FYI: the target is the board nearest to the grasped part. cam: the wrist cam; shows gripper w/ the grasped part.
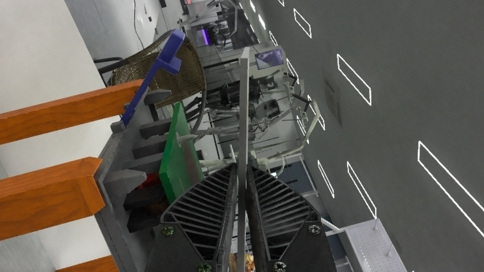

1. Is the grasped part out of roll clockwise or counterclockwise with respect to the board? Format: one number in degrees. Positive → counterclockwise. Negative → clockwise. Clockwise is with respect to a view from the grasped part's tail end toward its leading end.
-9
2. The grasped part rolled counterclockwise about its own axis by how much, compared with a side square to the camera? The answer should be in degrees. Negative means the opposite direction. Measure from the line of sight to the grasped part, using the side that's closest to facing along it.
19
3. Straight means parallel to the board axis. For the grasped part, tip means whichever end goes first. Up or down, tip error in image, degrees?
Up 16°
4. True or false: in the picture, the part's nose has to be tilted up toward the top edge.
False
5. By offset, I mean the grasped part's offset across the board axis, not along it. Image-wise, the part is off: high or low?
High
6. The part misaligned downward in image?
No
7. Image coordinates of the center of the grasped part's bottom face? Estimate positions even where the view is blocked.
(241, 155)
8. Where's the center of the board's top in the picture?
(203, 214)
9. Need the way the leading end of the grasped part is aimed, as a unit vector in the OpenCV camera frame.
[-1.00, -0.02, -0.03]
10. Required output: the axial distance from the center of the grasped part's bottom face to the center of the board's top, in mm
34.1
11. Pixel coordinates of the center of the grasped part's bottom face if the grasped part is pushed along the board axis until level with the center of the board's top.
(192, 168)
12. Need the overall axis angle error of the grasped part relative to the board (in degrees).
16
